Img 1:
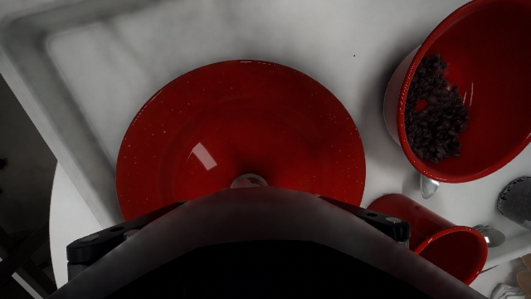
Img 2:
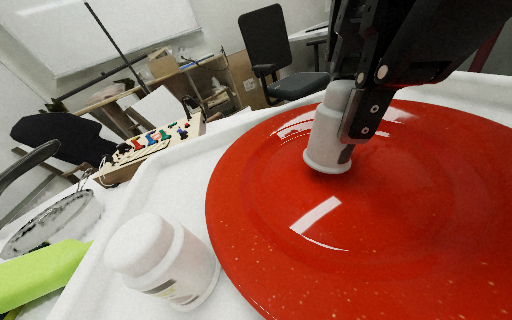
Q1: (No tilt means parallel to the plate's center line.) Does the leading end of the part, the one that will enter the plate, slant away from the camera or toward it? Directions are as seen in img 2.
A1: toward

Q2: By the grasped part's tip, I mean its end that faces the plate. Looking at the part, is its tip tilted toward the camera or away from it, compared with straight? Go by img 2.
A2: toward

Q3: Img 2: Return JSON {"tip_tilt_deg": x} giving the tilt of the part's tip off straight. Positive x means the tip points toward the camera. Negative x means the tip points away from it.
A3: {"tip_tilt_deg": 5.9}

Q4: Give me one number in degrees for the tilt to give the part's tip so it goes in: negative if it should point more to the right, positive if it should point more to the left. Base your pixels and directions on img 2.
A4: -14.0°

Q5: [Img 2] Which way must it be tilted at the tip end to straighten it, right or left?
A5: right

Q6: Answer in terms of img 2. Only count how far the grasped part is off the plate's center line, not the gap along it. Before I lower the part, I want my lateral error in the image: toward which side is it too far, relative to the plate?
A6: The left.

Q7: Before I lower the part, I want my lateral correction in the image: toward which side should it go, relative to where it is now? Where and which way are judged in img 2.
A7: The right.

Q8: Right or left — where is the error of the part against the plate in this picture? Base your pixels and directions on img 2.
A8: Left
